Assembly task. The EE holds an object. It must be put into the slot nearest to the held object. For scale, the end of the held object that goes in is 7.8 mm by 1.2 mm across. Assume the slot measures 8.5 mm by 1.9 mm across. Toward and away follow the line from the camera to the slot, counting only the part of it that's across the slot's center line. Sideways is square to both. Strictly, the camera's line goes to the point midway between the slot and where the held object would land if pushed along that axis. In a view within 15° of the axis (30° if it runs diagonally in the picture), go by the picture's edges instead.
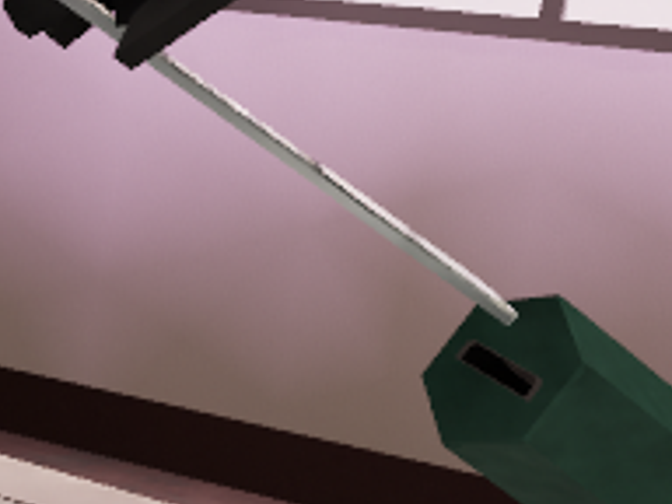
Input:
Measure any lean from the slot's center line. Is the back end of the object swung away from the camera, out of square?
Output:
Yes

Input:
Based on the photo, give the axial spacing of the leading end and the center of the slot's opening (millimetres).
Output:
3.1

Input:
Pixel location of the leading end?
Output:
(499, 306)

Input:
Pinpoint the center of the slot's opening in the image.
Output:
(498, 368)

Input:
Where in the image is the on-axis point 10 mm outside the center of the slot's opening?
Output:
(426, 312)

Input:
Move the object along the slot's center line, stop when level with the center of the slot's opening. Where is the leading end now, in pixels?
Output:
(521, 324)

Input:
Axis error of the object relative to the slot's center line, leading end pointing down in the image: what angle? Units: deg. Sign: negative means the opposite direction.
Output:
-2

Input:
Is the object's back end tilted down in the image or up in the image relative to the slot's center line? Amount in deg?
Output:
2 deg down

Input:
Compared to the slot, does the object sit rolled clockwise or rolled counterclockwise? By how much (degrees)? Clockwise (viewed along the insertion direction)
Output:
10 deg clockwise

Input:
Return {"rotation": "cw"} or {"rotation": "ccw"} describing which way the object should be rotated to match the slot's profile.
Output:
{"rotation": "ccw"}
